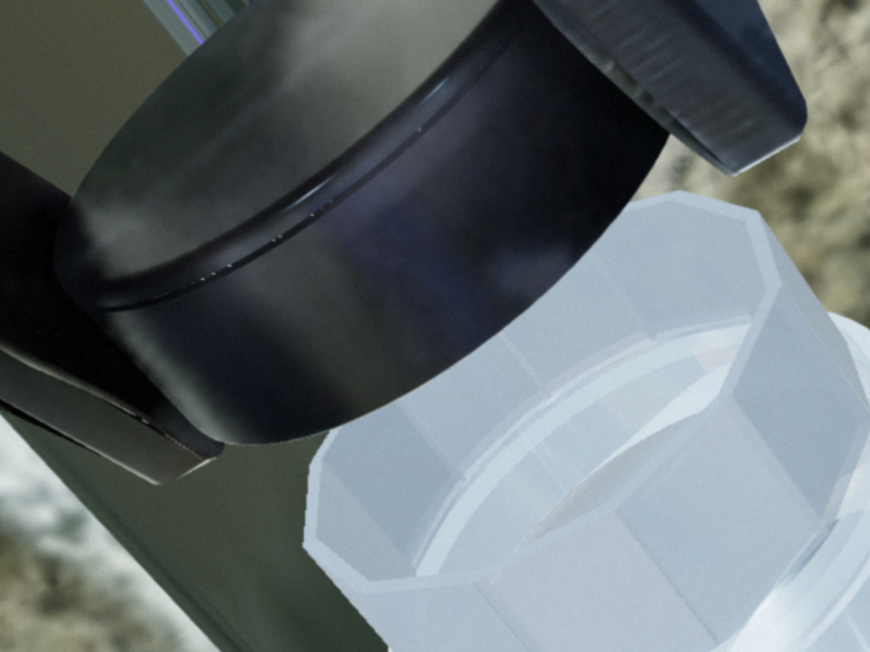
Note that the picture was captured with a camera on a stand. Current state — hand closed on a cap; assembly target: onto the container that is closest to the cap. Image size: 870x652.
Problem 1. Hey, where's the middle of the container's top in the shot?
(527, 379)
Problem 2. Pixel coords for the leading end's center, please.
(424, 223)
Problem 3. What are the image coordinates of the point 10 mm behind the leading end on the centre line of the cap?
(356, 140)
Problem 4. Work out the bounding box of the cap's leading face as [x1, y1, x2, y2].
[184, 17, 690, 449]
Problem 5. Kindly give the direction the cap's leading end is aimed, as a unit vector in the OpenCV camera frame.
[0.60, 0.72, 0.35]
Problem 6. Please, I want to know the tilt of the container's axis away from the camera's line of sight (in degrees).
62
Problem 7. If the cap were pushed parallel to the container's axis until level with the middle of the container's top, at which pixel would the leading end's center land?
(513, 339)
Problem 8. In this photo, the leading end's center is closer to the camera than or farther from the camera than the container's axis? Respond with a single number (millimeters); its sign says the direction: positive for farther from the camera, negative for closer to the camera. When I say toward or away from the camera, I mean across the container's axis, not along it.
8
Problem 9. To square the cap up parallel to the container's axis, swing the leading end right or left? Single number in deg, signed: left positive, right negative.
1
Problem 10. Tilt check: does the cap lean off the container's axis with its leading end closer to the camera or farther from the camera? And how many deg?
1° closer
